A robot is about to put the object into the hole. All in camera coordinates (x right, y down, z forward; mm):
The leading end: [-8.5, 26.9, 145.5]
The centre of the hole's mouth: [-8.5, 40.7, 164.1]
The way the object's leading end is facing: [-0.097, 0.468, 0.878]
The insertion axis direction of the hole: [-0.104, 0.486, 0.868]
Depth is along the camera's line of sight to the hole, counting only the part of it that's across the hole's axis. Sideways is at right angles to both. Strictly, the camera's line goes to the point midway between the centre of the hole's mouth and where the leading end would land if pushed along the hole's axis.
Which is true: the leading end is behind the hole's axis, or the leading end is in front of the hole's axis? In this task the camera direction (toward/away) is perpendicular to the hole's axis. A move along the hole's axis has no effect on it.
Behind
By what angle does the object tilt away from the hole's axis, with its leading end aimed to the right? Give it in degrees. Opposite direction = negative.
0
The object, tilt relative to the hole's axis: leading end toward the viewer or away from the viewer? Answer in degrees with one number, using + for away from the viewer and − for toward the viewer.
1
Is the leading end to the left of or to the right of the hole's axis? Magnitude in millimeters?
Left, 2.8 mm
